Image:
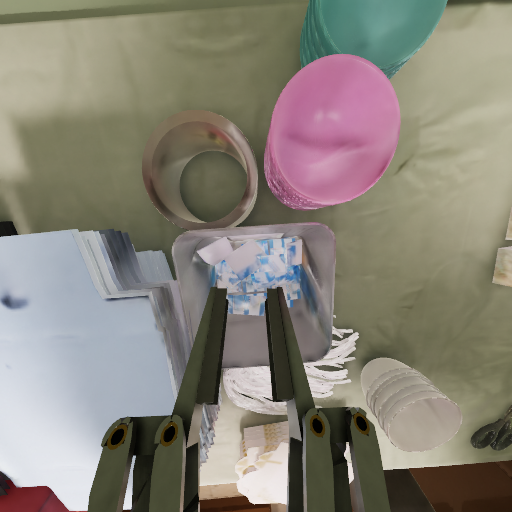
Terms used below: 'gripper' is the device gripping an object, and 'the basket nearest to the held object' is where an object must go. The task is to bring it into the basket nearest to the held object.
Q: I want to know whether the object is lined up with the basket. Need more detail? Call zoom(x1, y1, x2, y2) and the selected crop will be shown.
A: zoom(80, 160, 380, 460)
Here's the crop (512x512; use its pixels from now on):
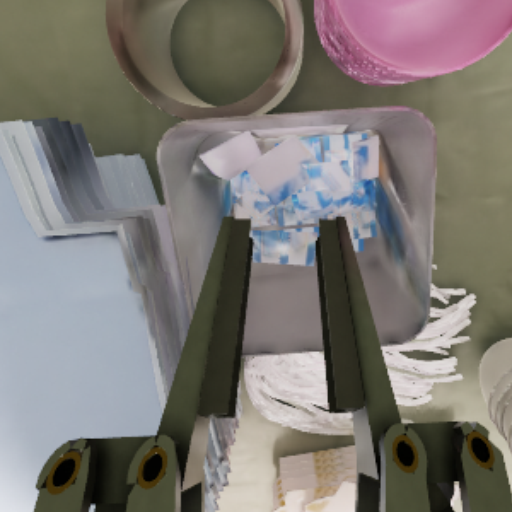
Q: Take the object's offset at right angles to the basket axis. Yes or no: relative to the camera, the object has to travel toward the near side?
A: No
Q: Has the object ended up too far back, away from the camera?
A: No
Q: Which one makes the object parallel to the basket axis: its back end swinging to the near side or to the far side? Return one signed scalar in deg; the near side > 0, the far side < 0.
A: 15.8
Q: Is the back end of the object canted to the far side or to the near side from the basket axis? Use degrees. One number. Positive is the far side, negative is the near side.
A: 15.8
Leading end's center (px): (284, 245)
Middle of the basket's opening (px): (304, 245)
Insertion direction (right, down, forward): [-0.02, -0.22, 0.98]
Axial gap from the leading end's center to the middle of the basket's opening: 4.2 mm
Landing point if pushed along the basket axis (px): (284, 240)
